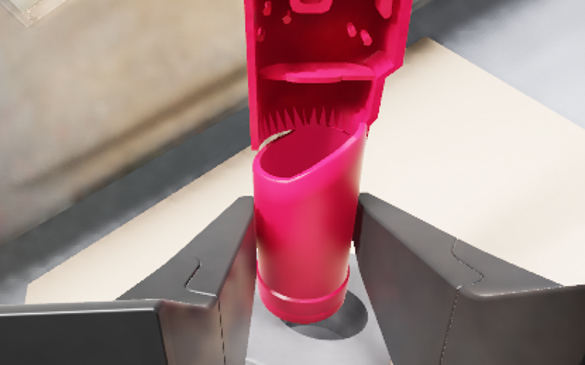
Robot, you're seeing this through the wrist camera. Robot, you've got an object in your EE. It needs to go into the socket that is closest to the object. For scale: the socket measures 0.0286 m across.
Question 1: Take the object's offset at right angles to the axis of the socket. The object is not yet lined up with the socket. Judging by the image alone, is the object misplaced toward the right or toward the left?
Toward the left
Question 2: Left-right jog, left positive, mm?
-6.5 mm
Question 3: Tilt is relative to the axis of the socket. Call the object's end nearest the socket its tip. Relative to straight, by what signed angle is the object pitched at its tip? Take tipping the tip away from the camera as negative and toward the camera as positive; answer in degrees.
-14°
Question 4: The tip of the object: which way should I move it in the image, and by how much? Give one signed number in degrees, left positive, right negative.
3°
